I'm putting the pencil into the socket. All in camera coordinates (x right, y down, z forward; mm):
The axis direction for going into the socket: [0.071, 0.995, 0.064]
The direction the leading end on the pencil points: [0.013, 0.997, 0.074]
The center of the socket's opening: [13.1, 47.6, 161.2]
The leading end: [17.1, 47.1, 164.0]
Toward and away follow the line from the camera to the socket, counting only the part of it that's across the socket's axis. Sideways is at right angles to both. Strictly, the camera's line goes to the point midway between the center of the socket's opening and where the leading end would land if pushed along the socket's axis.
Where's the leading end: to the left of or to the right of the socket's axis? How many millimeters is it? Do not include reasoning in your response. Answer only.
4 mm right
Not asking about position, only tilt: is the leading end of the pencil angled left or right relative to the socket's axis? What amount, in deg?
3.4° left
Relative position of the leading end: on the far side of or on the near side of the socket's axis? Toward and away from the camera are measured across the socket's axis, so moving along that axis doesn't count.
Far side
